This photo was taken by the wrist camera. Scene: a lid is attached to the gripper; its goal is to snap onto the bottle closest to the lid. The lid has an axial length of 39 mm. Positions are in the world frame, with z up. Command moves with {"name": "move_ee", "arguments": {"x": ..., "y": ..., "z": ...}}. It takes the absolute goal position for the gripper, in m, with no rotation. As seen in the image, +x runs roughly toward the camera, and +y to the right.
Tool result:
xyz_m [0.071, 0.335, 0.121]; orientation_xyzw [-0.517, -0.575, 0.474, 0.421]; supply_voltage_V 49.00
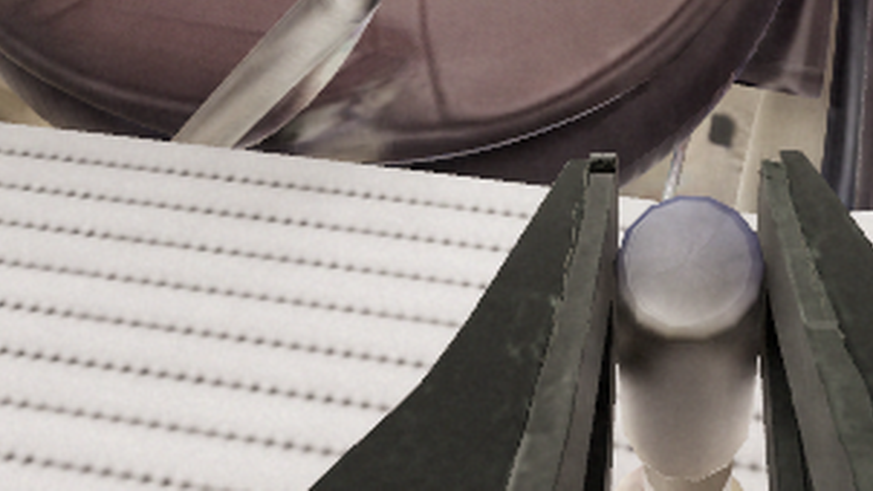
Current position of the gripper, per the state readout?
[0.071, 0.335, 0.121]
